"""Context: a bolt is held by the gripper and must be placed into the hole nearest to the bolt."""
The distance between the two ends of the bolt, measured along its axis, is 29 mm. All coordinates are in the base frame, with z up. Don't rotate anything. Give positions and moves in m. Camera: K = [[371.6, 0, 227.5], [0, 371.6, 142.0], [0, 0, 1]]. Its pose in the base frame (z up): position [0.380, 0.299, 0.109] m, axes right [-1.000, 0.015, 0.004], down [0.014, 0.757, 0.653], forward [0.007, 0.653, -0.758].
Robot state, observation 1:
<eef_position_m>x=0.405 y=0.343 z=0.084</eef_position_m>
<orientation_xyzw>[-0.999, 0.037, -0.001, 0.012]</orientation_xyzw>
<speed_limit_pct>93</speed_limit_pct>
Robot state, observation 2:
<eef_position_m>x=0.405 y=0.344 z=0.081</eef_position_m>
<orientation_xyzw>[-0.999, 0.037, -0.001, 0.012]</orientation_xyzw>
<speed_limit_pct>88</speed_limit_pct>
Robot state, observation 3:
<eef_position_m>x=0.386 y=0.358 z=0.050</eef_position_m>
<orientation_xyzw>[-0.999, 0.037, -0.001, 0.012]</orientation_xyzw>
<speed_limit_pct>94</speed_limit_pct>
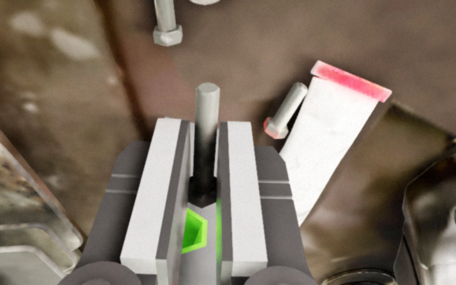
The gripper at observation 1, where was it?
x=0.405 y=0.343 z=0.084
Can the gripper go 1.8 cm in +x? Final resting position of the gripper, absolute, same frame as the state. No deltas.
x=0.404 y=0.358 z=0.050
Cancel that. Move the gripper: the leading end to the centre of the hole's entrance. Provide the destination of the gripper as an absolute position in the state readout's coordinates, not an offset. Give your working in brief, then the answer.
Now at x=0.386 y=0.358 z=0.050
Move by x=0.006 y=0.013 z=0.000
x: 0.386 + 0.006 = 0.392
y: 0.358 + 0.013 = 0.371
z: 0.050 + 0.000 = 0.050
=> x=0.392 y=0.371 z=0.050
